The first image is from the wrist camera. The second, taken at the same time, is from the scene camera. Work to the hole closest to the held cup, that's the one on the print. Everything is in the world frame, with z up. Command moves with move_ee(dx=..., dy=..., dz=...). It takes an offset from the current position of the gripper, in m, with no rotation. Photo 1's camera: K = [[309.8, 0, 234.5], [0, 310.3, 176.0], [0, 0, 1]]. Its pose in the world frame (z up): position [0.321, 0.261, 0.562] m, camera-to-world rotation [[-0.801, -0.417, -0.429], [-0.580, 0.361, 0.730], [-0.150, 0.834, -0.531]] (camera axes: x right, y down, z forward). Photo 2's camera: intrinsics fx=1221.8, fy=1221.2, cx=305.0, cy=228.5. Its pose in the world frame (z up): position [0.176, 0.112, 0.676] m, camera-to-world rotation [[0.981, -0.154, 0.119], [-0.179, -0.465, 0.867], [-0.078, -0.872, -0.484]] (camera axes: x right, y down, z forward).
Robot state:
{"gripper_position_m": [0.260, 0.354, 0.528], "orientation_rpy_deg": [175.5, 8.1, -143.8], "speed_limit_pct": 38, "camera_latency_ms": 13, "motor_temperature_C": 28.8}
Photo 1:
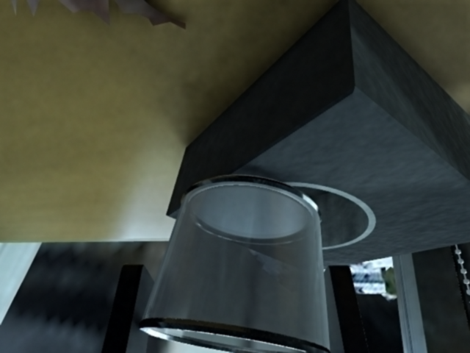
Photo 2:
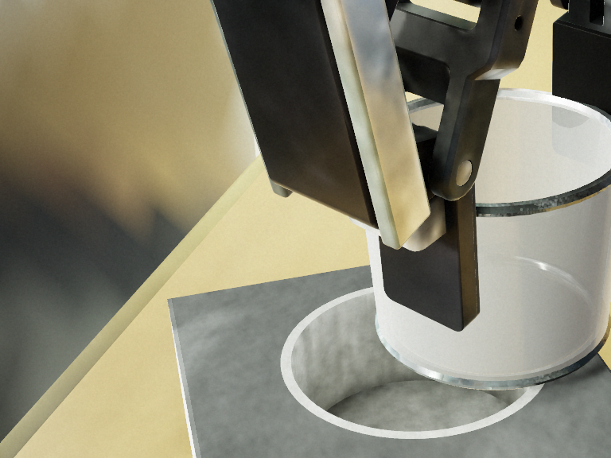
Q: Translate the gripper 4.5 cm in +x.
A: move_ee(dx=0.045, dy=0.000, dz=0.000)
